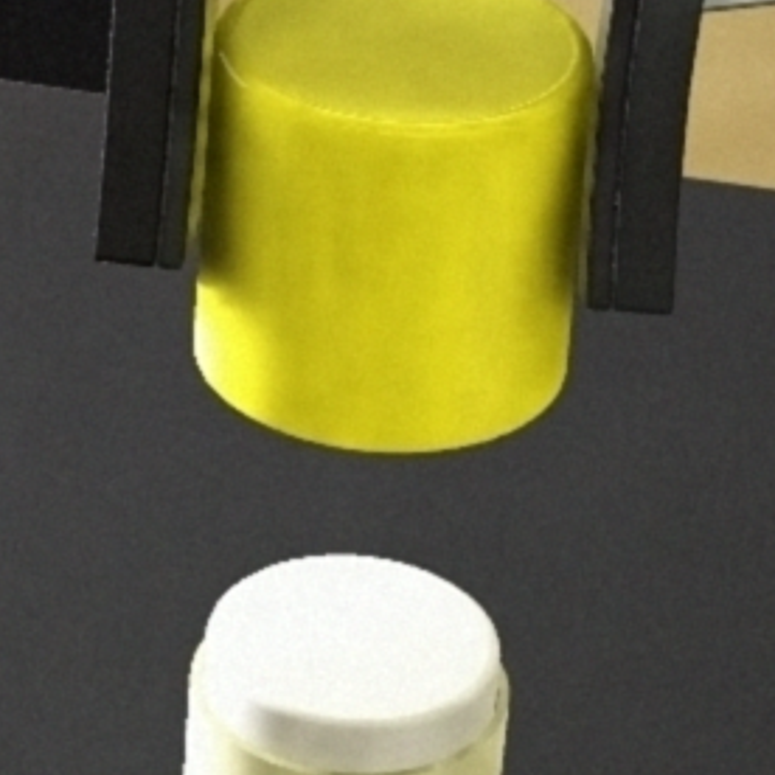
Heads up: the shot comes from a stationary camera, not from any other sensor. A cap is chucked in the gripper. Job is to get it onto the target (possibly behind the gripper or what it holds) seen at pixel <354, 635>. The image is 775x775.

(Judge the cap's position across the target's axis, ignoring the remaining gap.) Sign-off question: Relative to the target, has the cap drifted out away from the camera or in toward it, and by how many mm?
Out away from the camera, 1.7 mm
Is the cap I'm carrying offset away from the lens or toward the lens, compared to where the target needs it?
It's offset away from the lens.
